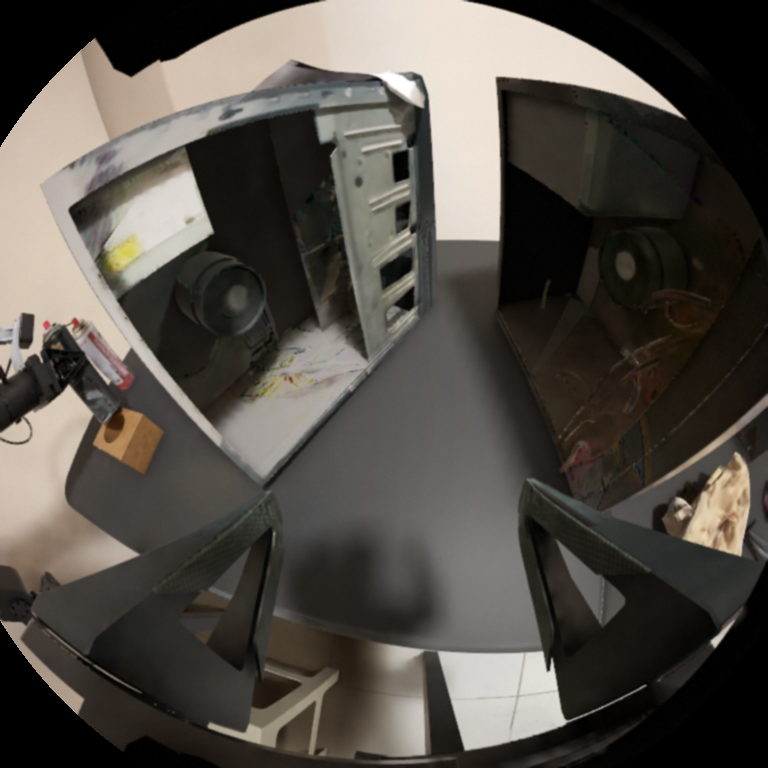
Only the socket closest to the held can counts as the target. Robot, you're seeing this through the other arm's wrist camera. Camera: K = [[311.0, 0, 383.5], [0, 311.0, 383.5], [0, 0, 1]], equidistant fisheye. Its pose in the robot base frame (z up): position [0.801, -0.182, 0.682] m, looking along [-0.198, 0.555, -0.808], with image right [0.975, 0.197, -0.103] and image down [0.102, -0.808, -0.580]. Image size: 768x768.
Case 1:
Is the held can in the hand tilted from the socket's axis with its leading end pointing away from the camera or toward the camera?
Toward
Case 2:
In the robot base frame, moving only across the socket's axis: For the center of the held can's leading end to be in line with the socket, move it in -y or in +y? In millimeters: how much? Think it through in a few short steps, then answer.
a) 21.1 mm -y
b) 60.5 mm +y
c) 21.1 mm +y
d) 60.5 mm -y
Move down in the image ≈ 18.4 mm, along [-0.14, -0.99, 0.00]
Move away from the camera ≈ -20.8 mm, along [-0.99, 0.14, 0.00]
y: 18.4 × -0.99 + -20.8 × 0.14 = -21.1 mm
=> a
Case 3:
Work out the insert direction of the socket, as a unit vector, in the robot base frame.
[0.00, 0.00, -1.00]
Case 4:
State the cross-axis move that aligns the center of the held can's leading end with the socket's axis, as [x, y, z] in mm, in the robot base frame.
[18.0, -21.2, 0.0]
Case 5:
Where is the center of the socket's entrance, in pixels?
(114, 428)
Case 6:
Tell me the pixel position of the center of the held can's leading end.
(111, 411)
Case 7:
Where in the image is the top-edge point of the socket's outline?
(122, 414)
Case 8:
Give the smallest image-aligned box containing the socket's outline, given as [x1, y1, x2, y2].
[104, 413, 124, 443]
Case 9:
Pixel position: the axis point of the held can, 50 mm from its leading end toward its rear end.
(92, 389)
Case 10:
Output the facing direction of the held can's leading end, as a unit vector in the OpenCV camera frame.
[0.31, 0.73, 0.61]
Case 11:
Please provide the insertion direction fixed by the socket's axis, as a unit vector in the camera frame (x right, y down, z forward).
[0.10, 0.58, 0.81]
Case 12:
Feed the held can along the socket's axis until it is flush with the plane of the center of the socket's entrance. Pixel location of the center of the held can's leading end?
(114, 415)
